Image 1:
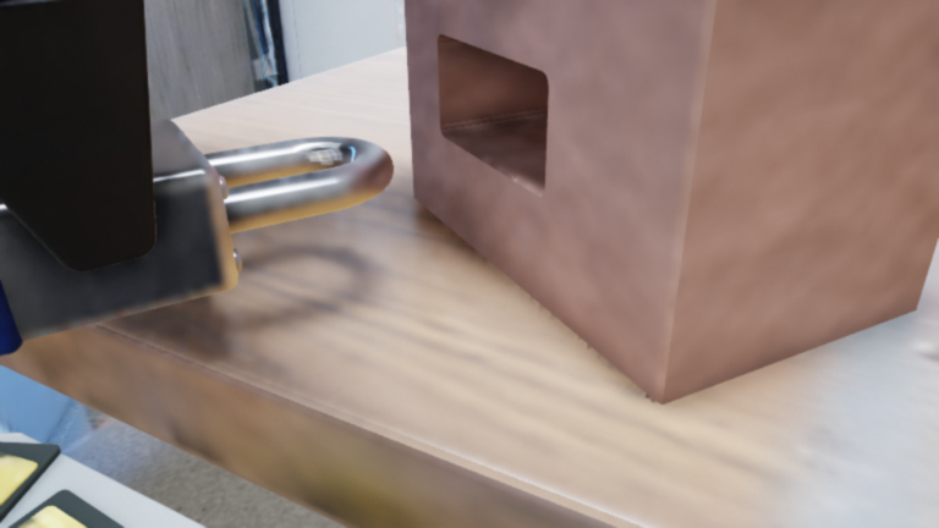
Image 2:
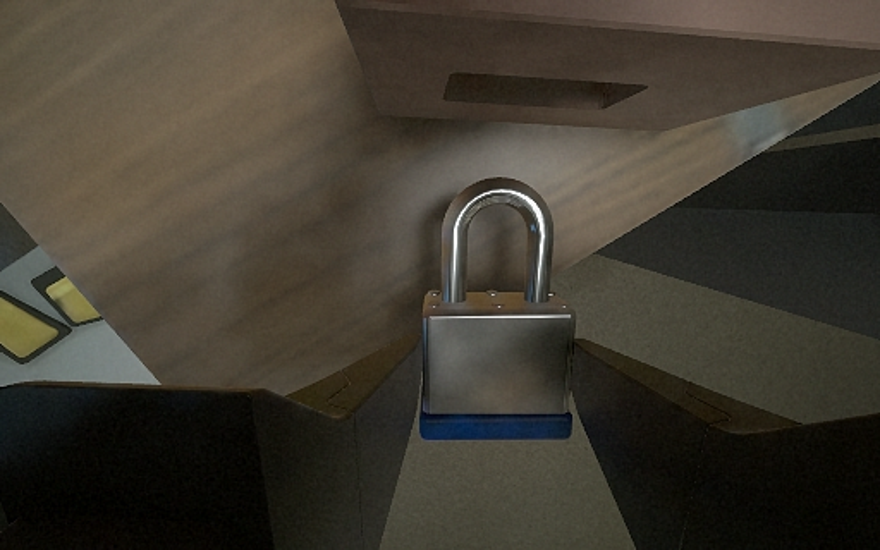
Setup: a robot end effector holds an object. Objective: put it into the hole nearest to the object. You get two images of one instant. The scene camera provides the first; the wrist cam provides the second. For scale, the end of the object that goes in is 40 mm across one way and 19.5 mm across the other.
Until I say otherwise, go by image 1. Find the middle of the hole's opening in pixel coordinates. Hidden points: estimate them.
(486, 109)
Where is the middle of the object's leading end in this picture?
(387, 158)
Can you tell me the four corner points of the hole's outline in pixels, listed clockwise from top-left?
(437, 32), (549, 73), (544, 200), (440, 134)
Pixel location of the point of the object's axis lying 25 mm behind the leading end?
(252, 184)
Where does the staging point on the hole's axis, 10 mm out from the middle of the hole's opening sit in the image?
(437, 116)
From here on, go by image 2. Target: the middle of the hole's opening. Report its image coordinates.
(536, 93)
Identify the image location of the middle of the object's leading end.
(499, 176)
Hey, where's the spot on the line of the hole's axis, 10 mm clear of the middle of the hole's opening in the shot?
(532, 140)
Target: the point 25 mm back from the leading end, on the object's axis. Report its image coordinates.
(496, 271)
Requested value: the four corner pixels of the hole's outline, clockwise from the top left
(450, 71), (653, 85), (600, 110), (441, 100)
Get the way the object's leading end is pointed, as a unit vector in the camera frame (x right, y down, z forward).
[0.00, -0.98, -0.21]
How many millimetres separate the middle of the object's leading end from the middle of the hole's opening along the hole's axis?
18.1 mm
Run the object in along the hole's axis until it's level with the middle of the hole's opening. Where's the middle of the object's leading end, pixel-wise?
(505, 101)
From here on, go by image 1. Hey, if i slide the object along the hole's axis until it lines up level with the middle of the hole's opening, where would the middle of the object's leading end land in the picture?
(473, 143)
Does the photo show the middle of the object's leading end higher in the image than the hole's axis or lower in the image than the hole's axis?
lower
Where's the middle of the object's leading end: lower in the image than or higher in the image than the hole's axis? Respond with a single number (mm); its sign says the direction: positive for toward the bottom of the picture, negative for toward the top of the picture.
6.0
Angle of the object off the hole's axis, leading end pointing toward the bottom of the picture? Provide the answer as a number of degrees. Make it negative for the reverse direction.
-1
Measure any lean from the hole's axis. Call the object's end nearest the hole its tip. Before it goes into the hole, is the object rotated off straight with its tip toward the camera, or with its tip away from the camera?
It's rotated with its tip away from the camera.
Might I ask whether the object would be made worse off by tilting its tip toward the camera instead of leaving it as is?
No
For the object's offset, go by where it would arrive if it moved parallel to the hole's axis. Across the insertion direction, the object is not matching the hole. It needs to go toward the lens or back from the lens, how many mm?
Toward the lens, 7.6 mm.
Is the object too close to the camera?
No.
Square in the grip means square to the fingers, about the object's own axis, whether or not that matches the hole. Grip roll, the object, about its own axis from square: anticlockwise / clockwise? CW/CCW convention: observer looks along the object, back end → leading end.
clockwise
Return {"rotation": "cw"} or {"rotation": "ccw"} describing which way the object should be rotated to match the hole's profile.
{"rotation": "cw"}
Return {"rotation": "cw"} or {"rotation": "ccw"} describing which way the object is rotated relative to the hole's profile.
{"rotation": "ccw"}
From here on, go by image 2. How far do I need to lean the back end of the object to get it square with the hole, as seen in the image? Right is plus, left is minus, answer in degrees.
-2°
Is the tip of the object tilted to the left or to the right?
The tip is tilted to the left.
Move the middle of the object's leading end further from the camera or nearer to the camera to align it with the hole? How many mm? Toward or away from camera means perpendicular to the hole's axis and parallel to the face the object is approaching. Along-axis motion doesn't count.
6.5 mm nearer
